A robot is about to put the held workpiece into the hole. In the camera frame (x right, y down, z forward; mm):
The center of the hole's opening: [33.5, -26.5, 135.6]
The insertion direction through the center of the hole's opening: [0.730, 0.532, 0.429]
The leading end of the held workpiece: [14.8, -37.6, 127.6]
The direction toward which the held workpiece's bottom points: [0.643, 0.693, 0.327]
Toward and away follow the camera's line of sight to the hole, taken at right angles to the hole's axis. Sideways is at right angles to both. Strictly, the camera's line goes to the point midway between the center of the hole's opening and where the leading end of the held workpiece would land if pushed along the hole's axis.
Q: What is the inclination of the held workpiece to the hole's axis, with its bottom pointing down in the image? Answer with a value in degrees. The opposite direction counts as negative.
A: 8
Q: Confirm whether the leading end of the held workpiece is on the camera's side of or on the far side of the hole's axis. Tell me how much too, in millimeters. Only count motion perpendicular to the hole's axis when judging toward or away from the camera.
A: far side, 1.3 mm
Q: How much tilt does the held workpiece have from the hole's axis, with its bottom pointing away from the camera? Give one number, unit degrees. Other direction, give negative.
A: -9
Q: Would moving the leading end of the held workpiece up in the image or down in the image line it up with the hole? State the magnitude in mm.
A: up, 2.6 mm
